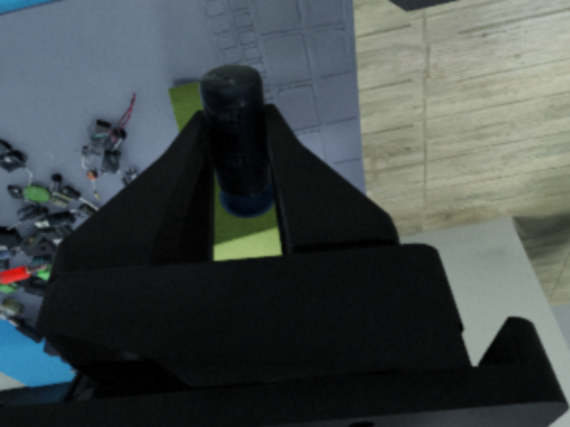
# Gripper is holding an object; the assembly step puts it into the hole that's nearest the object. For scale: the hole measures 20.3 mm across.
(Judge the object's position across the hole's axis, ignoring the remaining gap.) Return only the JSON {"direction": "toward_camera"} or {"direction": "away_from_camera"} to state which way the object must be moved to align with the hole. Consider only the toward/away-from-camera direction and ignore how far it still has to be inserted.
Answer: {"direction": "away_from_camera"}
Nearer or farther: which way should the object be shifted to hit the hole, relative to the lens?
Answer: Farther
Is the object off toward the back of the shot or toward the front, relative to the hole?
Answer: Toward the front
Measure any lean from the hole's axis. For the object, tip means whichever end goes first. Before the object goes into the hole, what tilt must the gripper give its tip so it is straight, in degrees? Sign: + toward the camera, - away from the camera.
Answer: -11°
